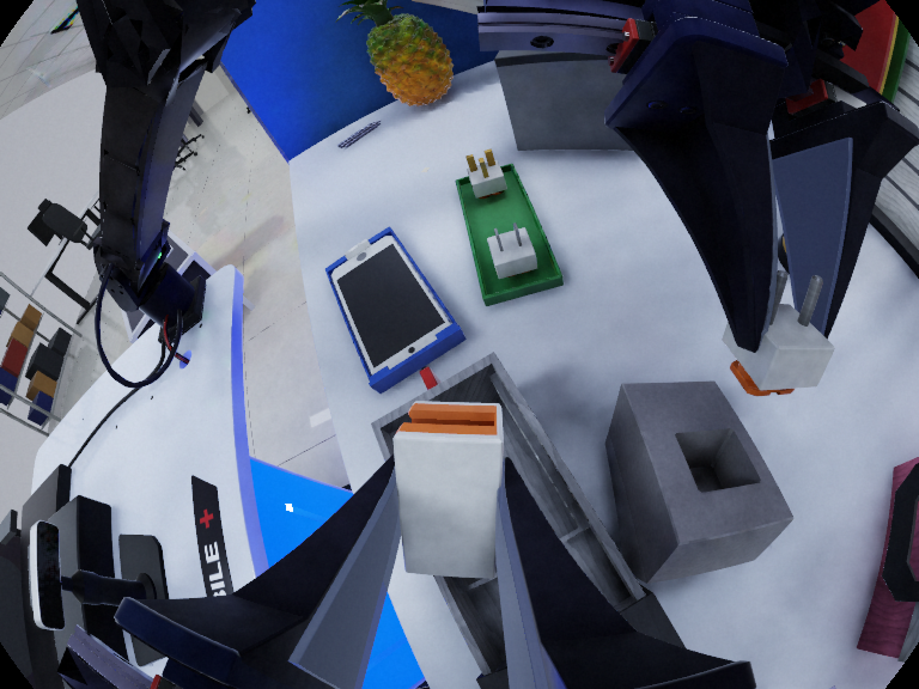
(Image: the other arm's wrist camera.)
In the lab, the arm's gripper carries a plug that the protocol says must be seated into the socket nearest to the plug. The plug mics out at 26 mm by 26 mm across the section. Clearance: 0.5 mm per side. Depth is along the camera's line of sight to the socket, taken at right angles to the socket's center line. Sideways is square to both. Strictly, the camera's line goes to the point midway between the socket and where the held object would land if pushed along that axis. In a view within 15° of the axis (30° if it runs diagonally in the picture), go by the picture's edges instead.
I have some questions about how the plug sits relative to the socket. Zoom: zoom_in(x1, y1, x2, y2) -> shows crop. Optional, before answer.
zoom_in(559, 250, 919, 610)
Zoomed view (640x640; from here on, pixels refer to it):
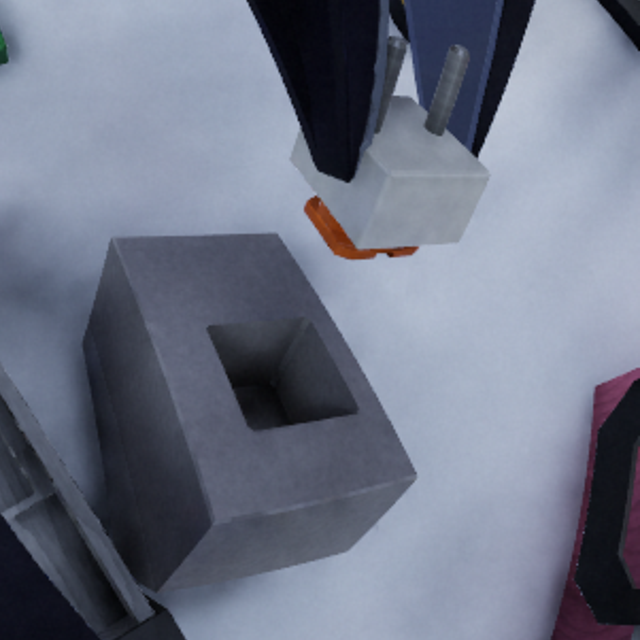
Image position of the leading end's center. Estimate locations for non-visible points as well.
[361, 231]
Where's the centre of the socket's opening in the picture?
[283, 368]
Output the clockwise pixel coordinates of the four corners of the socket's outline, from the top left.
[204, 325], [308, 316], [361, 412], [249, 431]
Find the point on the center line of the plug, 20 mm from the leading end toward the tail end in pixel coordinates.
[401, 133]
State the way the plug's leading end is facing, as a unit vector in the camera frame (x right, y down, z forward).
[0.05, 0.84, 0.55]
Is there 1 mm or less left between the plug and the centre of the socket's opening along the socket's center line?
No
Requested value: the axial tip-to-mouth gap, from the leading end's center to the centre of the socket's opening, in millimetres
30.2
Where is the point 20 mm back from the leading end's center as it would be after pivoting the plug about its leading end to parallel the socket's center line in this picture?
[399, 131]
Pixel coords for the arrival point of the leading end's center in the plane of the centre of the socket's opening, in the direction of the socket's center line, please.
[301, 352]
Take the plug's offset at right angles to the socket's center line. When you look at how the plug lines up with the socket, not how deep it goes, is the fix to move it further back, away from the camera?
No
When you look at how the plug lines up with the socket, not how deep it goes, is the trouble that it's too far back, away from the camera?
Yes
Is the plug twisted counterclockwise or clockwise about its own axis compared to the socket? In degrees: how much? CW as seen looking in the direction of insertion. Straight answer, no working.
1° clockwise
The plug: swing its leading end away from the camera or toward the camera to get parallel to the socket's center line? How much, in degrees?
1° toward
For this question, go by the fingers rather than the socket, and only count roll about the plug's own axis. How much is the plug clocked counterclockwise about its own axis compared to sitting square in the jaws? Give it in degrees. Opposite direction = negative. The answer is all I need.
-2
